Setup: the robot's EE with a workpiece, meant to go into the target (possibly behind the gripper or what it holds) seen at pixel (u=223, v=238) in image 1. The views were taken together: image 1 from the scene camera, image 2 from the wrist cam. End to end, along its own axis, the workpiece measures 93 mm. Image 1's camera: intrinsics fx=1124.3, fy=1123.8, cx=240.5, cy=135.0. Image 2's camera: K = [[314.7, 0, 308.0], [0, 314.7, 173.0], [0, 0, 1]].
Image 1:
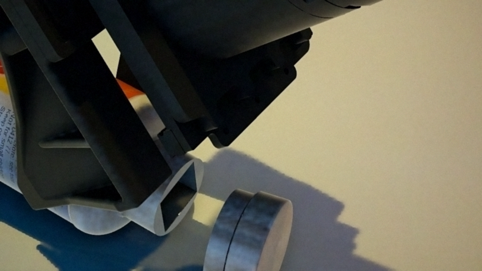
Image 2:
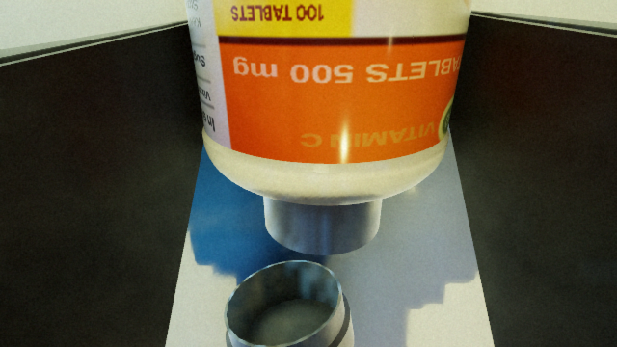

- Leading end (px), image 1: (179, 197)
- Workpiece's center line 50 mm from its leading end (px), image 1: (71, 137)
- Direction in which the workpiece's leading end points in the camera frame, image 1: [0.84, 0.44, -0.33]
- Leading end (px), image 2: (321, 217)
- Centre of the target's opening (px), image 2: (282, 296)
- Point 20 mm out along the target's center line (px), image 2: (269, 241)
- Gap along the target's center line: 24.2 mm
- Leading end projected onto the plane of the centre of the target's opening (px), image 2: (333, 285)
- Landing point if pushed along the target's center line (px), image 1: (240, 216)
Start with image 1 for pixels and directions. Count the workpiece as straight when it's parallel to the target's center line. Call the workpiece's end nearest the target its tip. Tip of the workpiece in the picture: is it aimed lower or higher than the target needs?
lower
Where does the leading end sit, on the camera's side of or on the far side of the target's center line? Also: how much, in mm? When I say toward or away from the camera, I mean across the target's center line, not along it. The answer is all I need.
Far side, 13.3 mm
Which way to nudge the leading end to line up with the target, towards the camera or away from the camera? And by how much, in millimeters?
Towards, 13.3 mm
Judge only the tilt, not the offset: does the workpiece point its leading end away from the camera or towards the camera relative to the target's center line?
Towards
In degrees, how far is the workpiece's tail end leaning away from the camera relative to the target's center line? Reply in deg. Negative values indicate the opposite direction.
3
